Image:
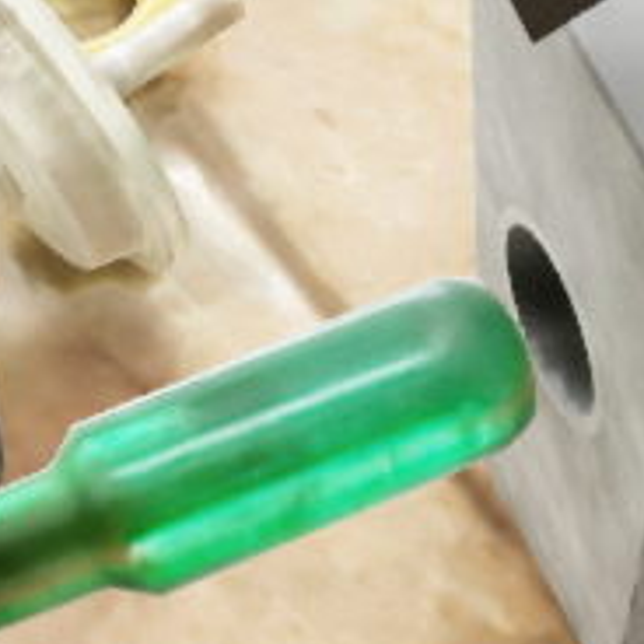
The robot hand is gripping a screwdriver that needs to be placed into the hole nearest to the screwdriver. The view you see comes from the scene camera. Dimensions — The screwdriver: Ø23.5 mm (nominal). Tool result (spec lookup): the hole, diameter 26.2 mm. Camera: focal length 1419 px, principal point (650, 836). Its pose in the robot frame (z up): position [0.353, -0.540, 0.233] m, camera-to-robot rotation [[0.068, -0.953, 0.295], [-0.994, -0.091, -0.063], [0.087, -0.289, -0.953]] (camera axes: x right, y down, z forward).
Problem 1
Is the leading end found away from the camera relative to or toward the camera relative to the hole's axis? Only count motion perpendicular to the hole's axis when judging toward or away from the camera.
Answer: Away
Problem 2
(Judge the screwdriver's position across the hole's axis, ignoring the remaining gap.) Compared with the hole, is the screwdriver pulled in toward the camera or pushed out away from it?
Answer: Pushed out
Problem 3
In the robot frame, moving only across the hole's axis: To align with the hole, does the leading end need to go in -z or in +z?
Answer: +z
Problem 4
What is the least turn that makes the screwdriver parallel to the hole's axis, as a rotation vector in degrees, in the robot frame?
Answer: [-1, -1, -2]
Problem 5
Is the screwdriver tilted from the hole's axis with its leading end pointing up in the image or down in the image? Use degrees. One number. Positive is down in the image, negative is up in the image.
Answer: -1
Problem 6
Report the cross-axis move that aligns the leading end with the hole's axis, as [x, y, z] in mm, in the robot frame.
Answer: [-0.5, -0.3, 2.7]
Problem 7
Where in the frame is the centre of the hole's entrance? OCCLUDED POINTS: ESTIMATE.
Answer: (548, 325)
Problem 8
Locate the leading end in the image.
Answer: (520, 345)
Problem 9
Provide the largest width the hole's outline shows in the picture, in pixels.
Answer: 208 px
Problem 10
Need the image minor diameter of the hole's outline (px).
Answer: 55 px
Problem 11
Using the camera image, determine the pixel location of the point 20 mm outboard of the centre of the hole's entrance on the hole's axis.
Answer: (412, 378)
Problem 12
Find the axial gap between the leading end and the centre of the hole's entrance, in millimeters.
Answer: 4 mm
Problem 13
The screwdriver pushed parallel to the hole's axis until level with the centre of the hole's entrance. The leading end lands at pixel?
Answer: (546, 334)
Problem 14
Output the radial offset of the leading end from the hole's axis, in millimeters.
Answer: 3 mm
